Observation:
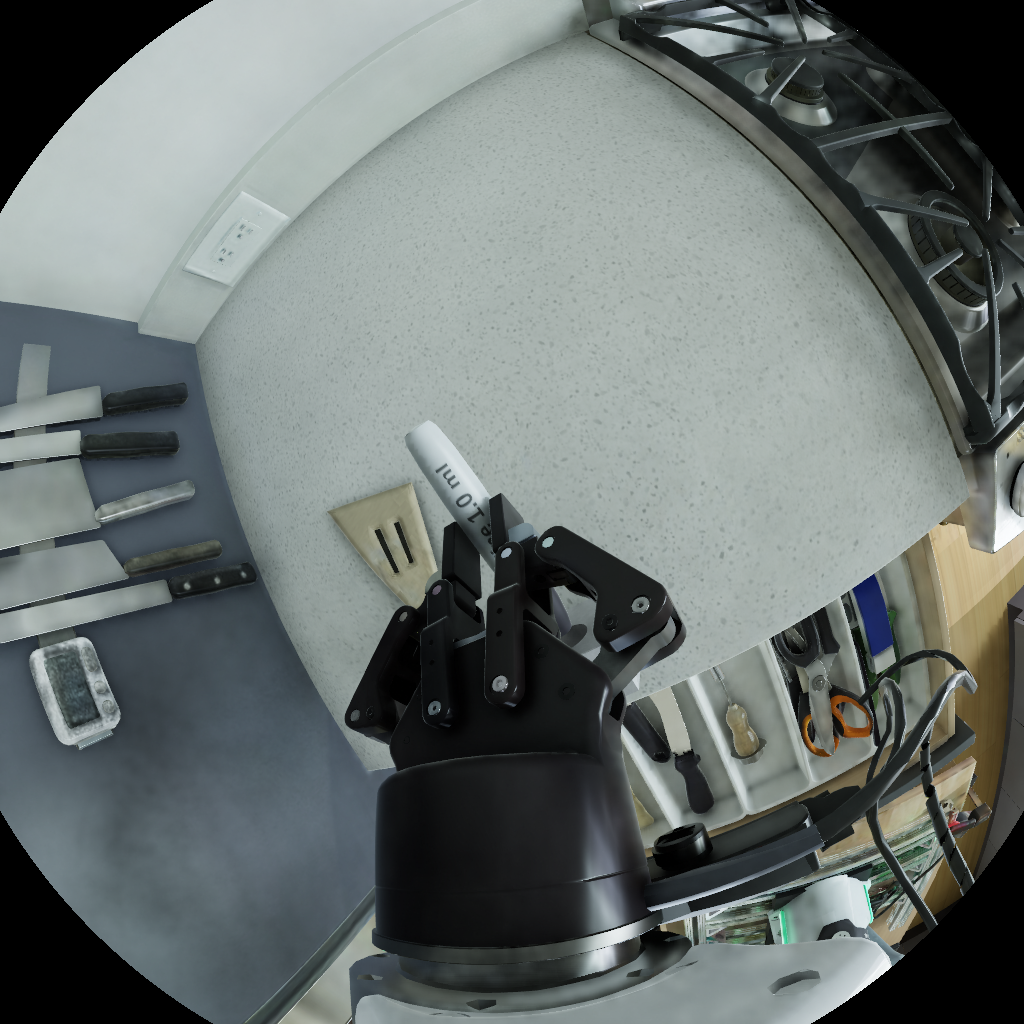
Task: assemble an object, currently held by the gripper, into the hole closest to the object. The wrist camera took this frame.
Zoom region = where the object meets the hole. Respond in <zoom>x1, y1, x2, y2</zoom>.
<zoom>510, 600, 610, 700</zoom>
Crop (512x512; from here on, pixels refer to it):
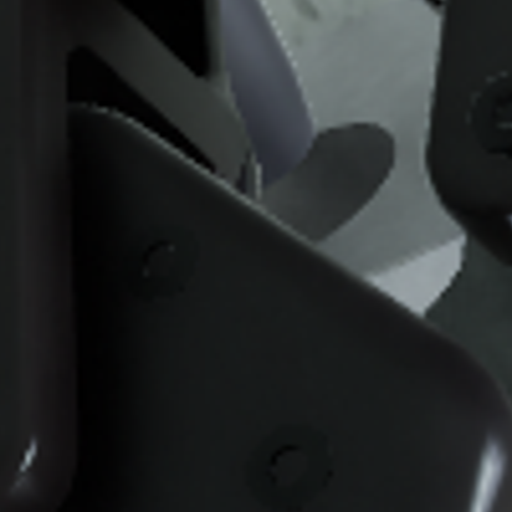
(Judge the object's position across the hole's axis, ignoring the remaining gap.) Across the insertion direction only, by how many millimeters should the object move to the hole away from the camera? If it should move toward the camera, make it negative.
+4.3 mm
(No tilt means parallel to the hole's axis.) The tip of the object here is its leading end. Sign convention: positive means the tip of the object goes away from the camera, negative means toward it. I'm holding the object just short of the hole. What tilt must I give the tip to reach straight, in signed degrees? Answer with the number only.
-8.5
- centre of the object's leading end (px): (264, 153)
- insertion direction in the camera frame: [0.55, 0.82, 0.16]
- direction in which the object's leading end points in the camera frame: [0.54, 0.78, 0.31]
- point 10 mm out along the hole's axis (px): (251, 135)
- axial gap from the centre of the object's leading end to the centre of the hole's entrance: 9.2 mm
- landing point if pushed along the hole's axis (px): (305, 210)
